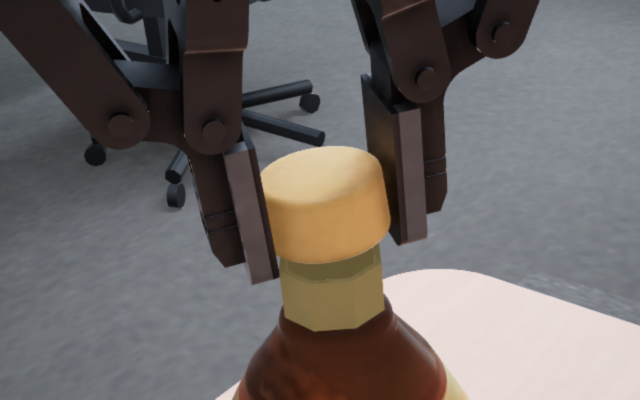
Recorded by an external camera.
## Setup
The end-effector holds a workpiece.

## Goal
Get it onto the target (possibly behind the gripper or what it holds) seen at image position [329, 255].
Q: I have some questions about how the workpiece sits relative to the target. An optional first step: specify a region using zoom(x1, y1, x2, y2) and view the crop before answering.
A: zoom(240, 120, 450, 330)
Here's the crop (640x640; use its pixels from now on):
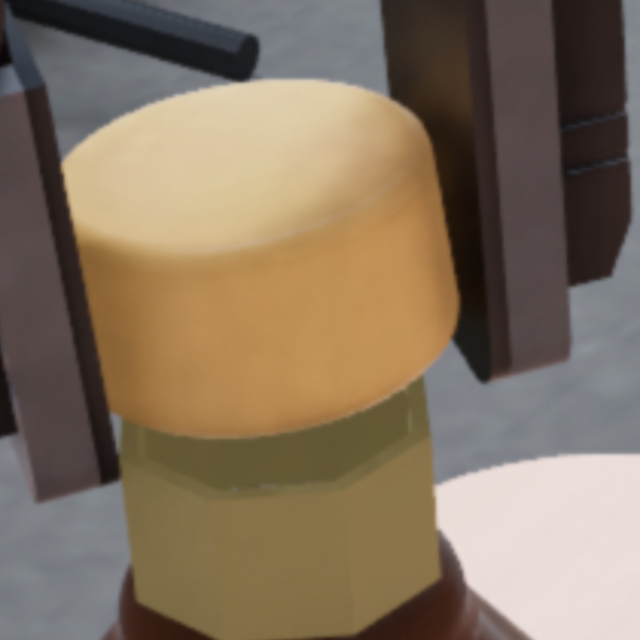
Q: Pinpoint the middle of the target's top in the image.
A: [272, 414]
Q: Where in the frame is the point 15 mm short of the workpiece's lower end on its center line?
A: [239, 173]
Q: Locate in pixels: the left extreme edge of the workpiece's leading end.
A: [76, 369]
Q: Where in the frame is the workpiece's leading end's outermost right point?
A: [460, 310]
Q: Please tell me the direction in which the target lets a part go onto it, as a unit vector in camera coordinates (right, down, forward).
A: [0.09, 0.89, 0.45]
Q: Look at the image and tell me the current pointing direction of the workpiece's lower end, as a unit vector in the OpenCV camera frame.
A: [0.15, 0.87, 0.46]
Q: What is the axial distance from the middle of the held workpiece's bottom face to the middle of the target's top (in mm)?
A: 2.3 mm
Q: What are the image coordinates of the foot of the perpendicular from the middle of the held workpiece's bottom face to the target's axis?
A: [270, 389]
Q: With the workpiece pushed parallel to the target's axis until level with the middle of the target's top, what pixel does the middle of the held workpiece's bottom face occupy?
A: [270, 365]
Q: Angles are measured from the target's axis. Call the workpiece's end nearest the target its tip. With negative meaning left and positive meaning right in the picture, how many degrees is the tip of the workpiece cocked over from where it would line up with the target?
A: 4°
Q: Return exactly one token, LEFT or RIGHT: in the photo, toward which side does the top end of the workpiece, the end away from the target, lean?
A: LEFT
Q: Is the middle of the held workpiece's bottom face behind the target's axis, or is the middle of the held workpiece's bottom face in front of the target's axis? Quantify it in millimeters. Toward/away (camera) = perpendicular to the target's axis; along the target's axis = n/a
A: behind, 7.8 mm
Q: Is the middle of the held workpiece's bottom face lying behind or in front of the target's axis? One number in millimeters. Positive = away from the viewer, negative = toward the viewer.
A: 7.8
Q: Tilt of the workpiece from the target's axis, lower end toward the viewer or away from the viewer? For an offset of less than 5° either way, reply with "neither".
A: neither
